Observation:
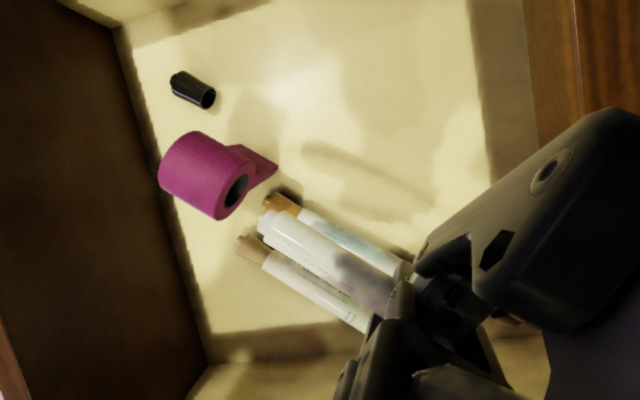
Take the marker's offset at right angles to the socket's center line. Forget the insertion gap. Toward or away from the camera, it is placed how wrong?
Too much toward the camera

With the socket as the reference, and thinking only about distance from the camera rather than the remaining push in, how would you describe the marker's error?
Closer to the camera than the target

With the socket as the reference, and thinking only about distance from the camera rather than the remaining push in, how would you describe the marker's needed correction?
Further from the camera

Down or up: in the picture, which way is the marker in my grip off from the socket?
down

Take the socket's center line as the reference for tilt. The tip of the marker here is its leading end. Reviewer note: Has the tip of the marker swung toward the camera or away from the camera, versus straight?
The tip has swung 9° away from the camera.

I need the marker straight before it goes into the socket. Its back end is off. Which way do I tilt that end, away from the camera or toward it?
Away from the camera.

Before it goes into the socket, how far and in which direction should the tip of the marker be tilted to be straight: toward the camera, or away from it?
9° toward the camera
